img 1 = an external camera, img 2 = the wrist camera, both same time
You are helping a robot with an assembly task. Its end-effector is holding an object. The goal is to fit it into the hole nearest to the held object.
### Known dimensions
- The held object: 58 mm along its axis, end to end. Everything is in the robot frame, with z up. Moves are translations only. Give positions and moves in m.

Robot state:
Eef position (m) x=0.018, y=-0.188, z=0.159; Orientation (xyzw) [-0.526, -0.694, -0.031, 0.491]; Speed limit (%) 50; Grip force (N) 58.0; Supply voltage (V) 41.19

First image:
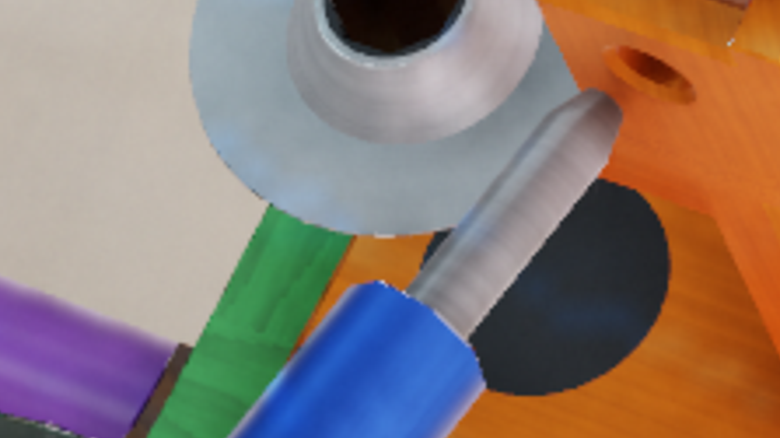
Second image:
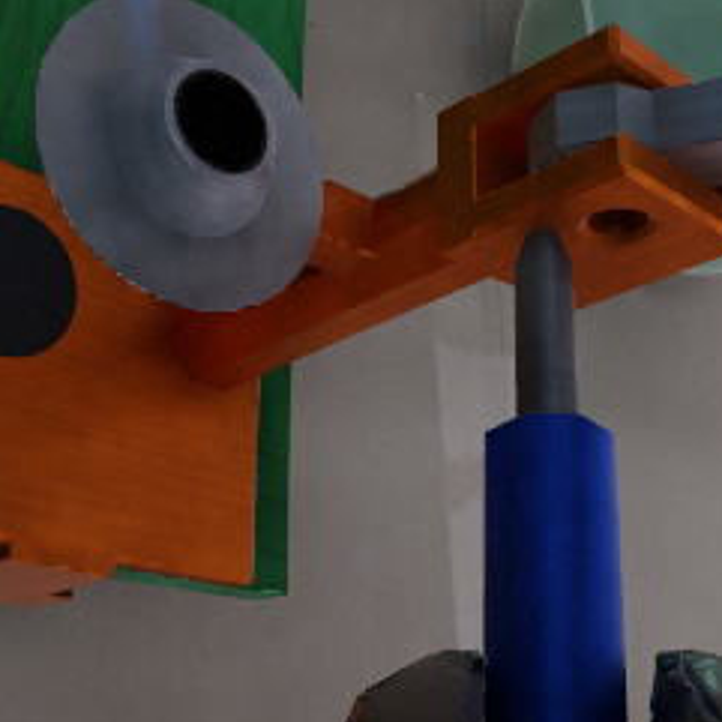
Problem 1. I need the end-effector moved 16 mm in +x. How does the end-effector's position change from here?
x=0.016, y=0.000, z=0.000

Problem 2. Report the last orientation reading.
[-0.526, -0.694, -0.031, 0.491]
